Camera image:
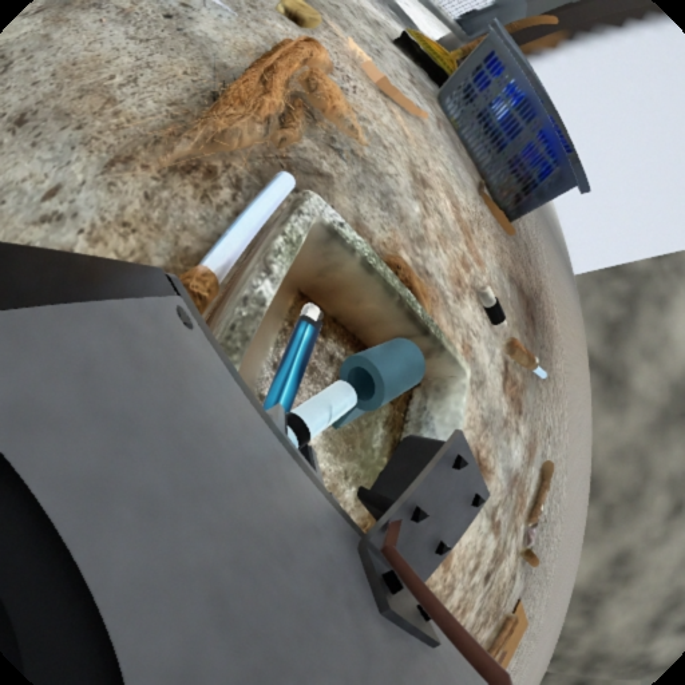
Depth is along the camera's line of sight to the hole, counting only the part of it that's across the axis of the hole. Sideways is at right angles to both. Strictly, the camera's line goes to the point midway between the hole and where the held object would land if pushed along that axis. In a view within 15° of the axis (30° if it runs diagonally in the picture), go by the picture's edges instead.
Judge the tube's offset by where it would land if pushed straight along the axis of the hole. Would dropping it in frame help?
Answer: No
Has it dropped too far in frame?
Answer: Yes
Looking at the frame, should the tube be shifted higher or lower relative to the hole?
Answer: Higher
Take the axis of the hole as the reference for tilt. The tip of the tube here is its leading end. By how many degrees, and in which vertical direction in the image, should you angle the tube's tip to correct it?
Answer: 8° down
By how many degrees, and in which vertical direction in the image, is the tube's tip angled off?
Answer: 8° up
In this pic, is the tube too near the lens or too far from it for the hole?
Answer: Too far
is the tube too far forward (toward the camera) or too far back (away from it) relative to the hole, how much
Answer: too far back, 12.1 mm
